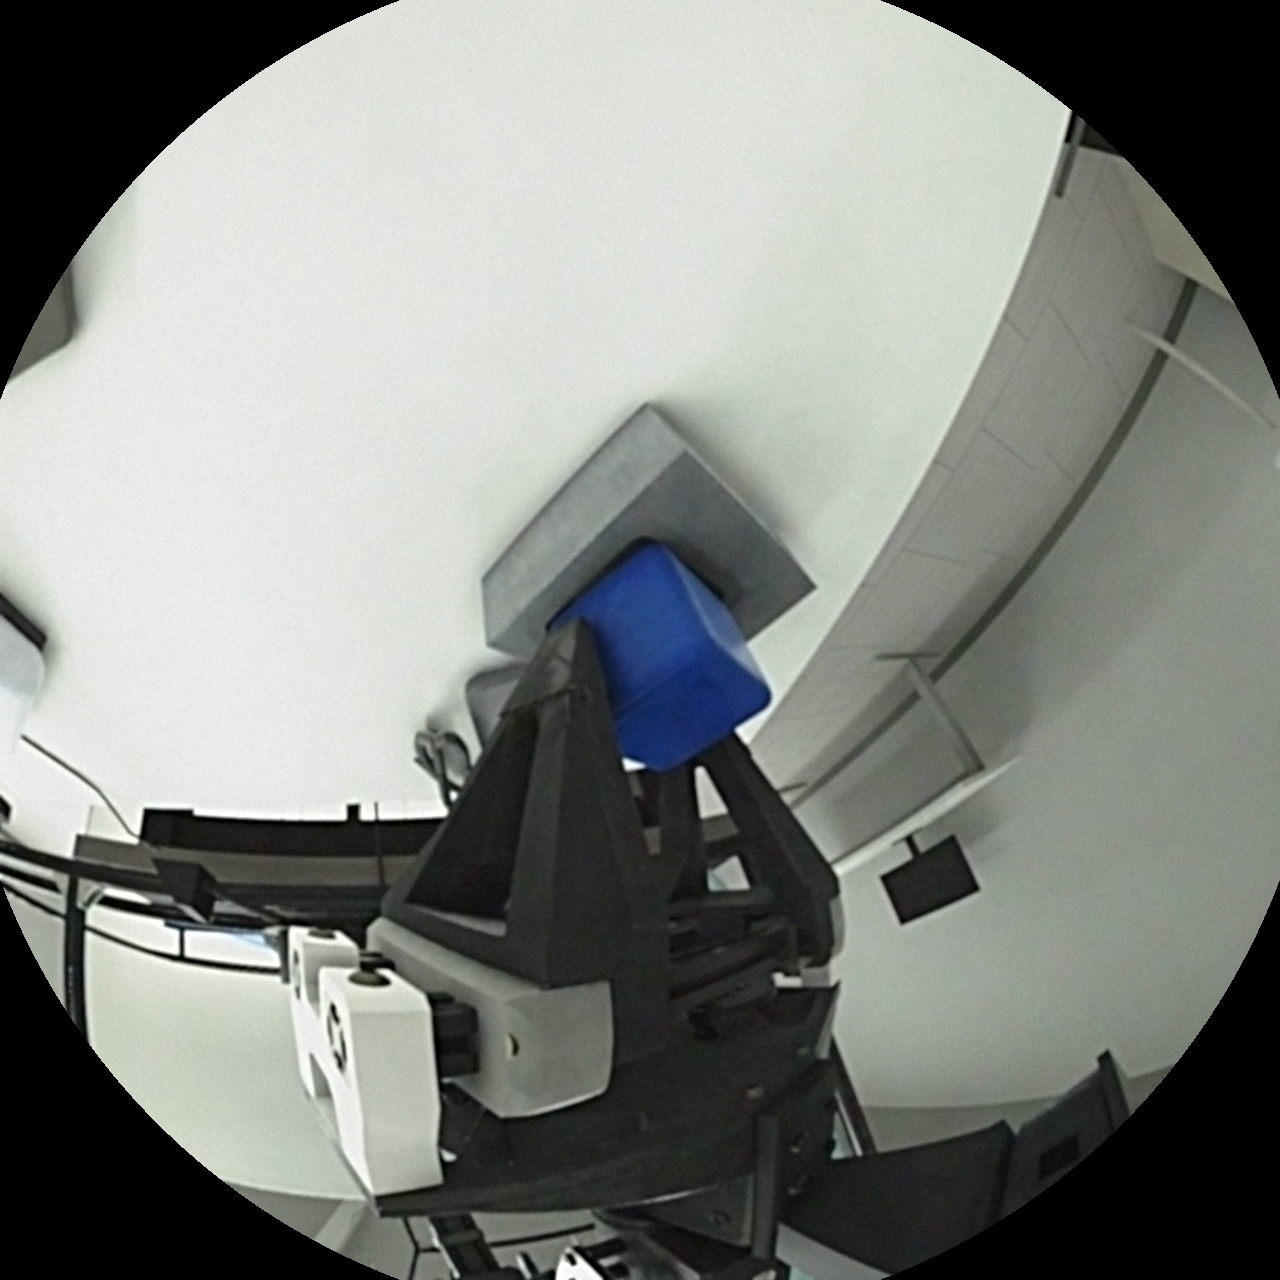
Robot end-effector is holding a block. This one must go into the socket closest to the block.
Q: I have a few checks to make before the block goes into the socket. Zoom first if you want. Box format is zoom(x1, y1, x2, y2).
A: zoom(440, 470, 780, 810)
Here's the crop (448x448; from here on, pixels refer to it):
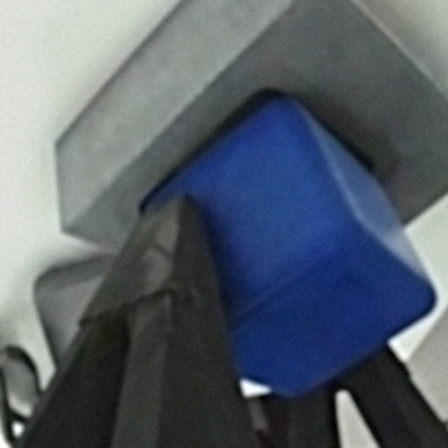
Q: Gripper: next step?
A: Turn the block 6 degrees anticlockwise, as seen from its back end. Then guide it straight in.
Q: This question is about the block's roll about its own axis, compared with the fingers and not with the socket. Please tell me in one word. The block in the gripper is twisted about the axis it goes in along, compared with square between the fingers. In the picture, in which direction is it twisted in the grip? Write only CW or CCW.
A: CW
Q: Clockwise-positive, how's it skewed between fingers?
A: +6°
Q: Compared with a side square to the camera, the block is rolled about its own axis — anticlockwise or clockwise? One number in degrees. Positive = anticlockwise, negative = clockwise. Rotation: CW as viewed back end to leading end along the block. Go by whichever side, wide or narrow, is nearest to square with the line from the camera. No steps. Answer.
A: +23
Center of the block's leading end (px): (261, 189)
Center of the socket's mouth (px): (261, 187)
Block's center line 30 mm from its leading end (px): (304, 297)
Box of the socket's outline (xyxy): [130, 80, 381, 266]
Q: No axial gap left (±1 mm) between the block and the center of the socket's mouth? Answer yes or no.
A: Yes
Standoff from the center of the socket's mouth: 0.7 mm
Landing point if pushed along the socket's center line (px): (260, 186)
